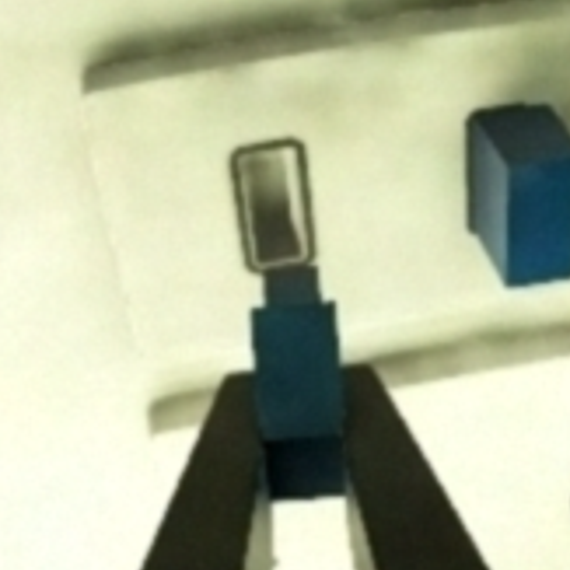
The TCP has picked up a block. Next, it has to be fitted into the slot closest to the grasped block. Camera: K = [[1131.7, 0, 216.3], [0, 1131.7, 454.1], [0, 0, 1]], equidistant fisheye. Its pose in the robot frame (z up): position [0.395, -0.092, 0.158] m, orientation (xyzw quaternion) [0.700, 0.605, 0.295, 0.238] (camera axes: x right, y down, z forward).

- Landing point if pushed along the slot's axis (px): [258, 197]
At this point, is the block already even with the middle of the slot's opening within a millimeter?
No
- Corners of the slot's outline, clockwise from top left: [241, 157], [292, 148], [305, 257], [257, 265]
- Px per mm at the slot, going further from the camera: 5.6
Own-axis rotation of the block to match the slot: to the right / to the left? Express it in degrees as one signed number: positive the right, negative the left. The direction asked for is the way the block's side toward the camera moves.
0
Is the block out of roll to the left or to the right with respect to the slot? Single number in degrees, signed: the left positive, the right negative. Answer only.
0
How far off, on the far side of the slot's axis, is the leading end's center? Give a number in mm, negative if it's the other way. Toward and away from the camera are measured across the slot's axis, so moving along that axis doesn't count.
-2.8
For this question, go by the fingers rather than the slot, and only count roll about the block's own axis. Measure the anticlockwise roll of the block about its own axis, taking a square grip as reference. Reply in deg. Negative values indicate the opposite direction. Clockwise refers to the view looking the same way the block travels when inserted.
+1
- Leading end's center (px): [297, 326]
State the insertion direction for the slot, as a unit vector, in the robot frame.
[0.00, 0.00, -1.00]
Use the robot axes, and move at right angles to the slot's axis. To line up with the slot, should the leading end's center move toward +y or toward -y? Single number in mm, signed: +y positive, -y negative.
+2.3
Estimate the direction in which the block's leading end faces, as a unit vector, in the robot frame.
[0.02, 0.14, -0.99]
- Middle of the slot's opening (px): [274, 208]
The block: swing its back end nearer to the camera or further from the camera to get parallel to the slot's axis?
Further
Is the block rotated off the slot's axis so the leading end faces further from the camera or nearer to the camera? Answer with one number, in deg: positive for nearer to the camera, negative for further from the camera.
-2
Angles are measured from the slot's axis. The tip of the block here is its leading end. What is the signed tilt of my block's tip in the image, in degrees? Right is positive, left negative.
8°
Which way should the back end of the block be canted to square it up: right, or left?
It should be canted right.
